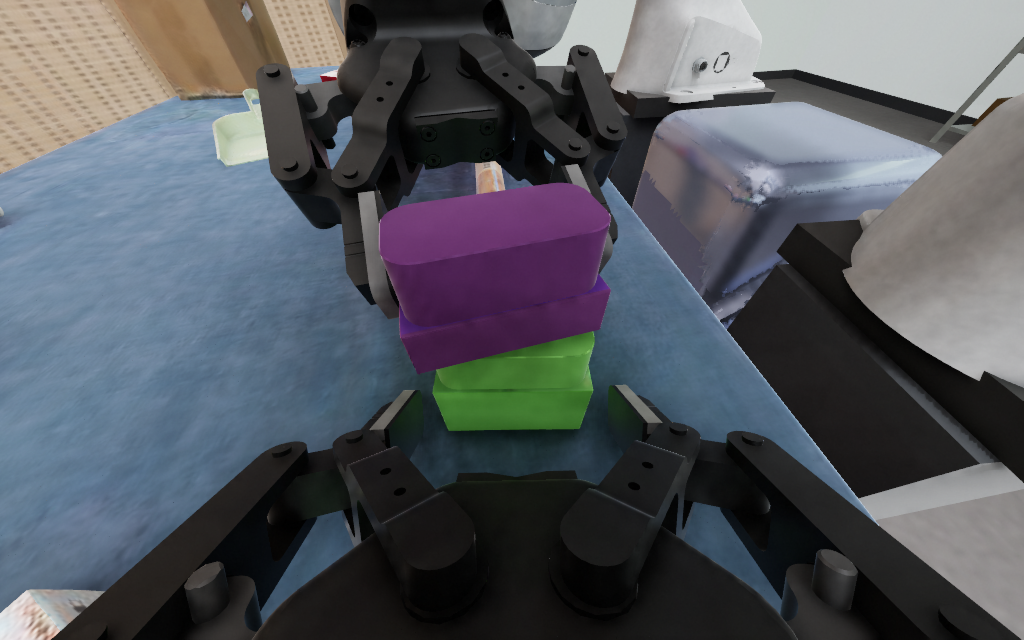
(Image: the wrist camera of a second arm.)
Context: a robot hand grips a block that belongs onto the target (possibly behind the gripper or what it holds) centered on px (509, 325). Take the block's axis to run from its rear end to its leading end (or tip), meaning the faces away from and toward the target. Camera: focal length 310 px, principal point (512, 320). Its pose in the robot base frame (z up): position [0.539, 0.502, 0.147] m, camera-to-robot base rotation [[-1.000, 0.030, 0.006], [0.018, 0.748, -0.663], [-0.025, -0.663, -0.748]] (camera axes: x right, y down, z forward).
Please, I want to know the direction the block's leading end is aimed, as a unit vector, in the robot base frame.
[0.01, 0.02, -1.00]
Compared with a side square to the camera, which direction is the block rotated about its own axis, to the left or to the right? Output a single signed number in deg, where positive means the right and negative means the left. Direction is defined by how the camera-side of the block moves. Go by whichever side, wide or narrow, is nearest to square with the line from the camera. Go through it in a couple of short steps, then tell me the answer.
Across its leading end, its midline runs from (414, 338) to (582, 301)
Square to the camera, that would run from (414, 324) to (588, 313)
So it's rolled about 12° to the right
So: +12
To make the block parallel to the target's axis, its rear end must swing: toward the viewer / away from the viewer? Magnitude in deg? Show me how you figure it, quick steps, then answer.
Leading end at (502, 319)
30 mm back along its center line: (497, 250)
If it were straight, that would be at (497, 251)
The difference has a component of 1.3 px away from the viewer
At about 2.01 px/mm, that's 1.3 / 2.01 = 0.6 mm
Its rear end leans asin(0.6 / 30) = 1° that way, so its leading end points toward the viewer
So: 1 degree toward
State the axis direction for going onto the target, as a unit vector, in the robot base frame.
[0.00, 0.00, -1.00]
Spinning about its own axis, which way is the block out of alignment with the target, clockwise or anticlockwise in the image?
It's out anticlockwise.
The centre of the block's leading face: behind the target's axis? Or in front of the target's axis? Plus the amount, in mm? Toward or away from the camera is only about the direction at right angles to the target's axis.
1.0 mm behind
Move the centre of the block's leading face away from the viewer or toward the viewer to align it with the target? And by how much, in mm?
1.0 mm toward
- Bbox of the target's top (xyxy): [425, 297, 595, 359]
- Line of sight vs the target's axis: 41 degrees
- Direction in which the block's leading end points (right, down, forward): [0.02, 0.68, 0.73]
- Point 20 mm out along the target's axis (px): (508, 285)
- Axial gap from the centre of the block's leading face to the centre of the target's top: 2.8 mm
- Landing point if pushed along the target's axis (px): (502, 323)
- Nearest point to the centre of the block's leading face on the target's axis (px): (509, 320)
